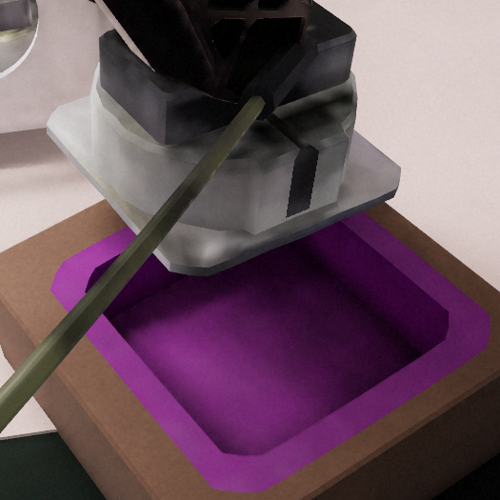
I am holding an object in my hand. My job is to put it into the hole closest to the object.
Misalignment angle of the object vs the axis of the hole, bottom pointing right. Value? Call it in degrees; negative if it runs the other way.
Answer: -6
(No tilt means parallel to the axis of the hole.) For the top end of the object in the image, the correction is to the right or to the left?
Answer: left
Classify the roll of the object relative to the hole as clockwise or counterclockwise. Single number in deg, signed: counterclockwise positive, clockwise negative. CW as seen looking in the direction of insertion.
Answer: -2
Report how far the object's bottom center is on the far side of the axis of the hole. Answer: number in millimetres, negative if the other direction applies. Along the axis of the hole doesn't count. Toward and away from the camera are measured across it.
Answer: +19.3
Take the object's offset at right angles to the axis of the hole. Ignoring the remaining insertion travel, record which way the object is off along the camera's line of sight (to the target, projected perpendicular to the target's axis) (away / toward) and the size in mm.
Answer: Away, 19.3 mm
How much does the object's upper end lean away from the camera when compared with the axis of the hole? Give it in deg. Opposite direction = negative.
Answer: +4
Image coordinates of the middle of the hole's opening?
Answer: (260, 301)
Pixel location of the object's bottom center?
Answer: (217, 160)
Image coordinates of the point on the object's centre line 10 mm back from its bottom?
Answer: (221, 114)
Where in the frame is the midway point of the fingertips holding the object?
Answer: (250, 51)
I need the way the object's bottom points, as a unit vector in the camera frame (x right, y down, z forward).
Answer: [0.00, 0.69, 0.72]
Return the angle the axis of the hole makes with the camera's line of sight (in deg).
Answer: 41°
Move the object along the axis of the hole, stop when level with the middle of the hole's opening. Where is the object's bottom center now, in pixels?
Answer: (221, 228)
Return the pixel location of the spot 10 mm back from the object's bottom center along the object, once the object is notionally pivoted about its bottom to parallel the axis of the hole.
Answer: (215, 116)
